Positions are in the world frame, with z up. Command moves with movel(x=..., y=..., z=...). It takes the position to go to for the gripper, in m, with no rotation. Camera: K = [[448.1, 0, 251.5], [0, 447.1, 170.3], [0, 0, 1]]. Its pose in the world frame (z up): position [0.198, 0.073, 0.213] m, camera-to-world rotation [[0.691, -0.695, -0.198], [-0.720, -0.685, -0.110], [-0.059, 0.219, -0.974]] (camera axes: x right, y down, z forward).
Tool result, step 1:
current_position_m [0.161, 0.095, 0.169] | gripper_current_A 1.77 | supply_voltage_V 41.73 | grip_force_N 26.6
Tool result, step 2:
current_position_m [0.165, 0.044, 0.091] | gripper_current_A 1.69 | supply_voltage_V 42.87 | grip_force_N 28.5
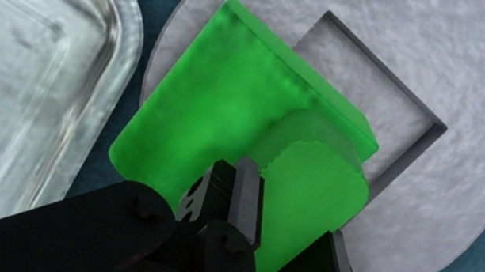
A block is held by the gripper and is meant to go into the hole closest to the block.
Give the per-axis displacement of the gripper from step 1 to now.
[0.004, -0.051, -0.078]

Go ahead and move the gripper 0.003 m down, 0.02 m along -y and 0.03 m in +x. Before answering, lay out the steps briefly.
Now at [0.165, 0.044, 0.091]
Move by [0.030, -0.020, -0.003]
x: 0.165 + 0.030 = 0.195
y: 0.044 - 0.020 = 0.024
z: 0.091 - 0.003 = 0.088
Answer: movel(x=0.195, y=0.024, z=0.088)

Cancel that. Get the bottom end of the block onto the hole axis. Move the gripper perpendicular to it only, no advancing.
movel(x=0.184, y=0.016, z=0.091)

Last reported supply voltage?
42.87 V
